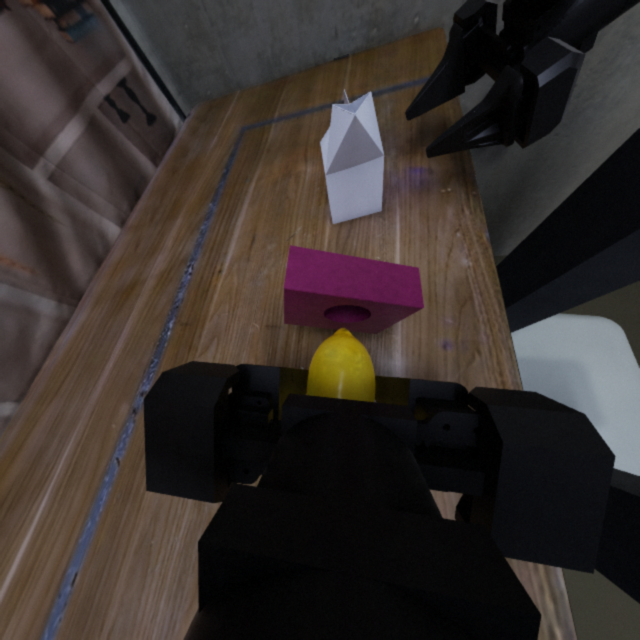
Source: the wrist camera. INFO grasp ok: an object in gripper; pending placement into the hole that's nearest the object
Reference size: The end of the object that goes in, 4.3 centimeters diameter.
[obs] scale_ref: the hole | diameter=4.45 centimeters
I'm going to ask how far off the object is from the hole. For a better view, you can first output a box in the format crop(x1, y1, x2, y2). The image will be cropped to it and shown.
crop(270, 280, 400, 410)
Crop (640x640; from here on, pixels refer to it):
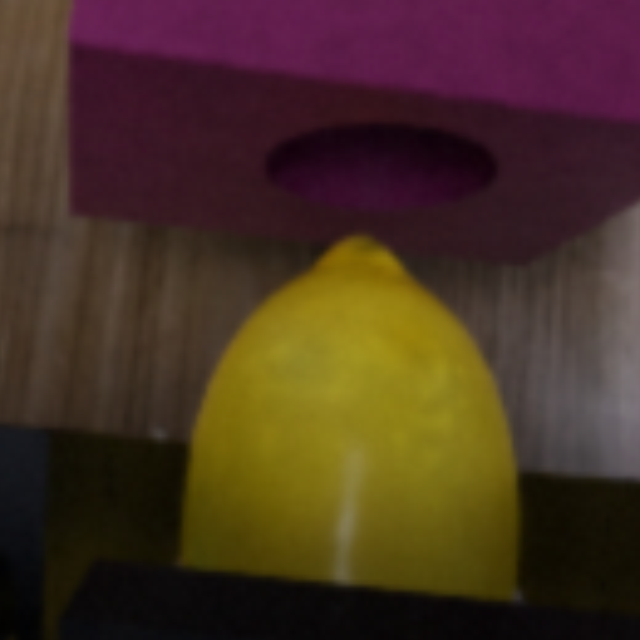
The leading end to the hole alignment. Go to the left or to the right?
Right
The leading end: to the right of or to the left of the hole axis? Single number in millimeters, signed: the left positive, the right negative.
3.1
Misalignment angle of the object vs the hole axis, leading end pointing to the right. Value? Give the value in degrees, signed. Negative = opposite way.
1
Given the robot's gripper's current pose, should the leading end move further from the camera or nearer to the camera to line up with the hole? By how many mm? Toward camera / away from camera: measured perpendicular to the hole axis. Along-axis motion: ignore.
Can't tell exactly from this view: probably between 10.0 mm nearer and 1.0 mm further. I'd look again from closer, or from another side.
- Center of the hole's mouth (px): [378, 171]
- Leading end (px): [361, 235]
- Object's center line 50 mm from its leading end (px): [347, 508]
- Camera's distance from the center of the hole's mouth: 18.1 cm
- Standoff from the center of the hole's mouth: 11.6 mm
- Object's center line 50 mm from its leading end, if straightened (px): [354, 509]
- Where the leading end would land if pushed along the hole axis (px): [362, 179]
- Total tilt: 2 degrees
